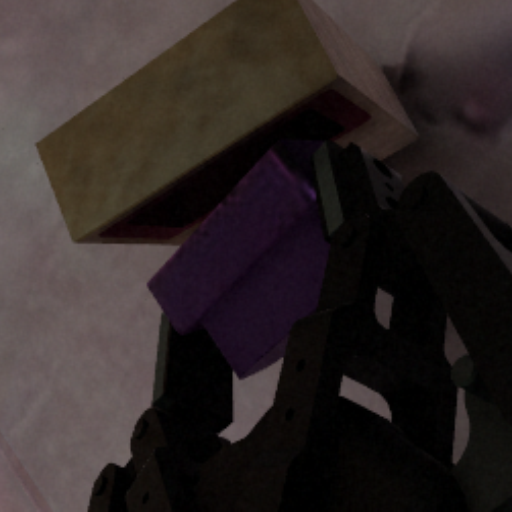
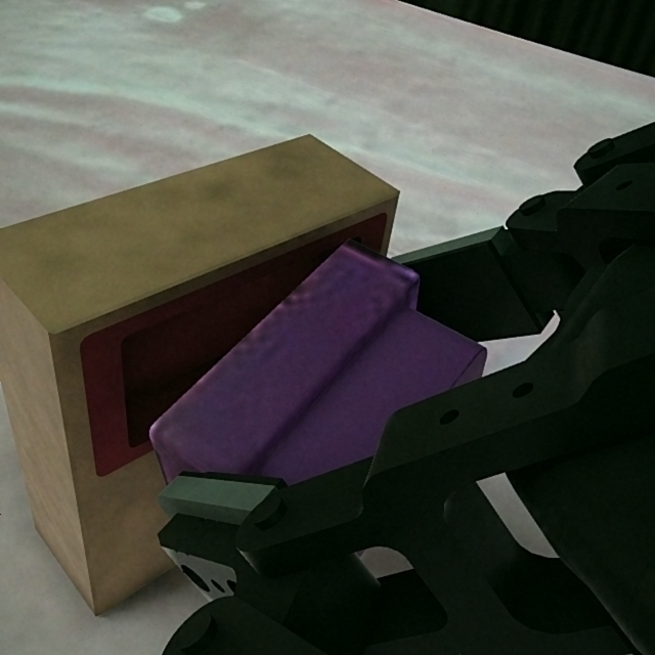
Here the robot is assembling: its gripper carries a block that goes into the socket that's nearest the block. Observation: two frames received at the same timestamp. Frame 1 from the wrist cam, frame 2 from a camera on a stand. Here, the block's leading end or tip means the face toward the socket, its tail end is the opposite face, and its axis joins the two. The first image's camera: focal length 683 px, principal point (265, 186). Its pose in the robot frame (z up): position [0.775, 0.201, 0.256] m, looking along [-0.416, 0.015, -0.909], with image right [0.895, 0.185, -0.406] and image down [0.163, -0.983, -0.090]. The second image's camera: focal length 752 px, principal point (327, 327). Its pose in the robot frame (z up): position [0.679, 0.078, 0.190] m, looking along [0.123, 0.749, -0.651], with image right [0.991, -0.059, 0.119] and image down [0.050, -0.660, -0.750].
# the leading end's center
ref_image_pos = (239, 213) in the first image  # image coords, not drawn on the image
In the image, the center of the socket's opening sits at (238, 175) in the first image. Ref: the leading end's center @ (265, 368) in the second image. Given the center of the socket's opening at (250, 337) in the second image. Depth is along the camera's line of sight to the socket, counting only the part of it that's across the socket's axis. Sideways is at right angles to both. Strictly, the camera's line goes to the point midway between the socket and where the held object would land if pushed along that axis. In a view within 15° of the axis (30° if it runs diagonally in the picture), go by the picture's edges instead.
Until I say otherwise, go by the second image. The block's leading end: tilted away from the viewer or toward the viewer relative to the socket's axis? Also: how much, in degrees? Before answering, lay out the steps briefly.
Leading end at (265, 368)
20 mm back along its center line: (339, 415)
If it were straight, that would be at (326, 425)
The difference has a component of 4.8 px away from the viewer
At about 2.12 px/mm, that's 4.8 / 2.12 = 2.3 mm
Its tail end leans asin(2.3 / 20) = 7° that way, so its leading end points toward the viewer
Answer: Toward, 7°
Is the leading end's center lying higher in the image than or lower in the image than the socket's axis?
Lower
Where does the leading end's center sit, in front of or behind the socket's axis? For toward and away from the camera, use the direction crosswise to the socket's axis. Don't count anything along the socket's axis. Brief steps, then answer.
The second image: leading end at (265, 368), socket at (250, 337)
The first image: leading end at (239, 213), socket at (238, 175)
Let g be the gap along the axis, d the offset away from the second image's camera, and s the offset downward in the second image
s ≈ 3.0 mm
In the second image it looks 6.8 mm out along the axis: 0.83 g + 0.56 d - 0.01 s = 6.8
In the first image it looks -4.6 mm across the axis (right is positive): 0.83 d - 0.56 s = -4.6
Solving: g = 10.6 mm, d = -3.5 mm
Answer: In front
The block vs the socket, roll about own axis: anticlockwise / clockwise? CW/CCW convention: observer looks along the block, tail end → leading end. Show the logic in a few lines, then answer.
Across its leading end, its midline runs from (161, 473) to (349, 283)
Matched to the socket, that would run from (158, 454) to (347, 302)
So it's rolled about 11° anticlockwise
Answer: Anticlockwise
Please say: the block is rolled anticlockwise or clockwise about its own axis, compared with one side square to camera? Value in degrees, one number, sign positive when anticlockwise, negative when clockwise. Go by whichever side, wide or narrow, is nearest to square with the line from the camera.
-29
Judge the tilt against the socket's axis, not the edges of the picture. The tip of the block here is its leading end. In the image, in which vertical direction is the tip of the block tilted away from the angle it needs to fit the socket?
Down
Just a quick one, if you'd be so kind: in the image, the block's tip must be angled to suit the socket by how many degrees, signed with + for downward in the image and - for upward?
-10°
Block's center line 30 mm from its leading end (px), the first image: (299, 295)
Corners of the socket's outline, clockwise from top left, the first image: (124, 224), (309, 107), (347, 128), (182, 228)
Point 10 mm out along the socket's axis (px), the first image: (252, 204)
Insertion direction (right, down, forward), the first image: [-0.42, -0.87, 0.27]
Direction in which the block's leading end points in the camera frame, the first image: [-0.57, -0.75, 0.34]
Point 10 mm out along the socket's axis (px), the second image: (278, 362)
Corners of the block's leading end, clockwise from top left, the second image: (146, 429), (351, 235), (348, 326), (174, 510)
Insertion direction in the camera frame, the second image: [-0.67, -0.55, 0.51]
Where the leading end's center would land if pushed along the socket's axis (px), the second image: (235, 341)
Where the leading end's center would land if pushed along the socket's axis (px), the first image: (224, 182)
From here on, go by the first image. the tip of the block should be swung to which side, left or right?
right
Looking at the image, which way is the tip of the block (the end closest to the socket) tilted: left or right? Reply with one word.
left
